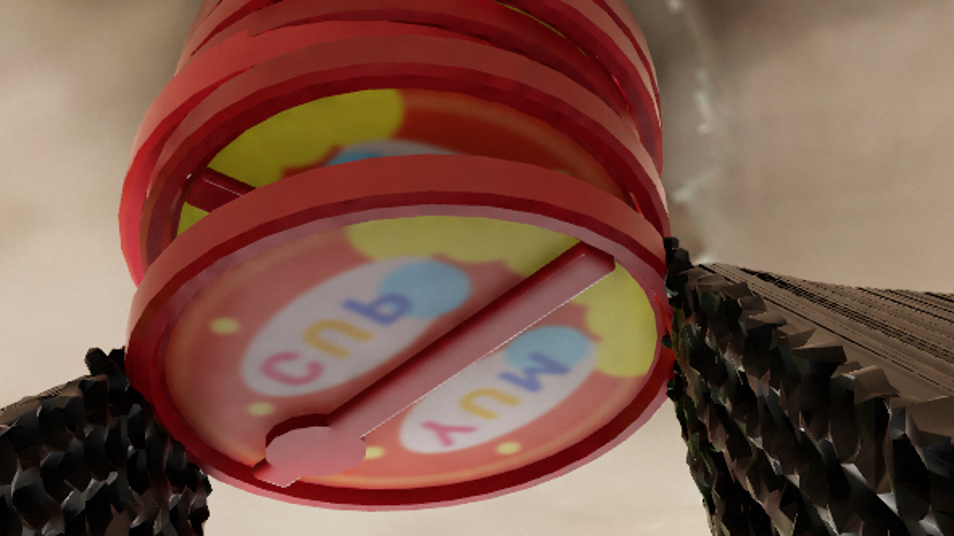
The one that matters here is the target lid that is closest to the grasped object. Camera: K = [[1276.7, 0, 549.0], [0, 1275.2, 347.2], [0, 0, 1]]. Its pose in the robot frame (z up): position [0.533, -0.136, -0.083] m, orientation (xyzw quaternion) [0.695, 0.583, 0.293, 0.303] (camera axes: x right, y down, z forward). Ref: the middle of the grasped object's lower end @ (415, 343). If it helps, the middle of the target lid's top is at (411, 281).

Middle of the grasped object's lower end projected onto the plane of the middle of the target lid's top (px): (416, 281)

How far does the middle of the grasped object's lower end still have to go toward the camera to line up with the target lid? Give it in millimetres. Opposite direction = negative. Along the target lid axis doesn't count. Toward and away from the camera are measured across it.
0.0

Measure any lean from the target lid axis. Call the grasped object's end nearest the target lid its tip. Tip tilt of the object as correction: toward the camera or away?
As correction, the tip should be tilted 6° away from the camera.

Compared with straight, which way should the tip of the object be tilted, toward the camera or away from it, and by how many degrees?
Away from the camera, 6°

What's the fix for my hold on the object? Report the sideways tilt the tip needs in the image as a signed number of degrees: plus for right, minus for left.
5°

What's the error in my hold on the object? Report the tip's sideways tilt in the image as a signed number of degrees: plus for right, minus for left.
-5°
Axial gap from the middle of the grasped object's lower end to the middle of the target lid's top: 7.8 mm
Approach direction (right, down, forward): [-0.05, -0.76, 0.64]
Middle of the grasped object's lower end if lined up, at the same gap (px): (410, 343)
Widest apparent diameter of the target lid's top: 533 px
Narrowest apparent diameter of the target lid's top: 368 px

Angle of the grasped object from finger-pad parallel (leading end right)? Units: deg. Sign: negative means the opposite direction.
0

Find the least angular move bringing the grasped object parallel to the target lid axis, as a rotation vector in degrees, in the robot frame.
[4, -7, 0]

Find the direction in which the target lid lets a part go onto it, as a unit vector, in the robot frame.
[0.00, 0.00, -1.00]
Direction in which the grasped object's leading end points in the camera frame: [-0.13, -0.82, 0.56]
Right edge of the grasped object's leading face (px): (681, 329)
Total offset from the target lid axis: 0.4 mm
